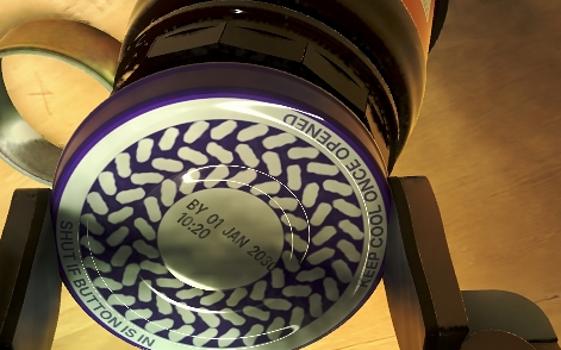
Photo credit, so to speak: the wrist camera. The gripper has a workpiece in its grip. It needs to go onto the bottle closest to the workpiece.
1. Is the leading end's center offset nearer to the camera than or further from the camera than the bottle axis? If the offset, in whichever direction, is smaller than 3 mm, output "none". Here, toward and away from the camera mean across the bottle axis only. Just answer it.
none
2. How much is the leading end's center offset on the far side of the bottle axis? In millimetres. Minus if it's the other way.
1.8
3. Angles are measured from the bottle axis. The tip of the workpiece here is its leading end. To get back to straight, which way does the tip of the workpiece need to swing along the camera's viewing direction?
Toward the camera
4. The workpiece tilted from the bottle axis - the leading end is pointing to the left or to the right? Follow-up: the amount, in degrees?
left, 12 degrees
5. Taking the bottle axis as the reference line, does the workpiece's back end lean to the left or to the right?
right
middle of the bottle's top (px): (237, 163)
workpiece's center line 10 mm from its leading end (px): (220, 245)
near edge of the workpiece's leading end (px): (260, 63)
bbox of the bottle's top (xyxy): [105, 43, 384, 257]
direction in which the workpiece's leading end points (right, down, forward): [0.02, -0.53, 0.85]
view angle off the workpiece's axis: 36 degrees
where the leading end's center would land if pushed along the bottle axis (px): (235, 168)
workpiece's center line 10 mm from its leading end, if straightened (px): (206, 252)
